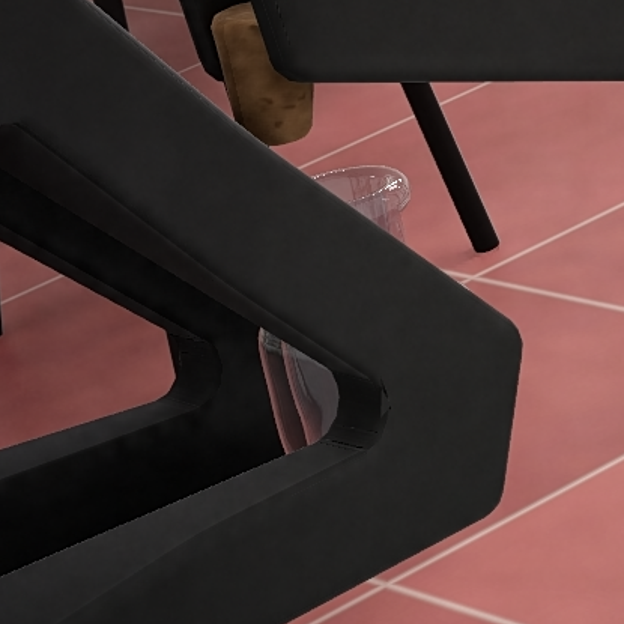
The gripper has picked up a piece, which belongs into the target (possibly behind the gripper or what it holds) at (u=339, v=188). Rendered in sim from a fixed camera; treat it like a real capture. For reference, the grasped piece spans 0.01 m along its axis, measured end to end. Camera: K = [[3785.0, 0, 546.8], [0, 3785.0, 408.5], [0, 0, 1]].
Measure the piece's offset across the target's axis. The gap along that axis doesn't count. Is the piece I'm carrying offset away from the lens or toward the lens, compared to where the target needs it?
It's offset toward the lens.
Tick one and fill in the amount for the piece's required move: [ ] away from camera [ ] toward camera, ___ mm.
Away from camera, 4 mm
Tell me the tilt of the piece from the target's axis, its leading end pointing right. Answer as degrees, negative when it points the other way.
-10
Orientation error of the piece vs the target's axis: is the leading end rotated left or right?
left
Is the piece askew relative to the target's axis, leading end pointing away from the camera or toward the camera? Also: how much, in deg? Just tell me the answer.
0 degrees
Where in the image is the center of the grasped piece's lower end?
(274, 139)
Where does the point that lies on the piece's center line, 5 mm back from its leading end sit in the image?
(270, 73)
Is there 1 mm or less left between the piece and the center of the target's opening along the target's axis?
no
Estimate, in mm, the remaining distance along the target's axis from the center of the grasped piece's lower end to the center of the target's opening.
6 mm
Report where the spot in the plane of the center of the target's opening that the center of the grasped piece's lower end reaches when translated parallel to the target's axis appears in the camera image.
(294, 215)
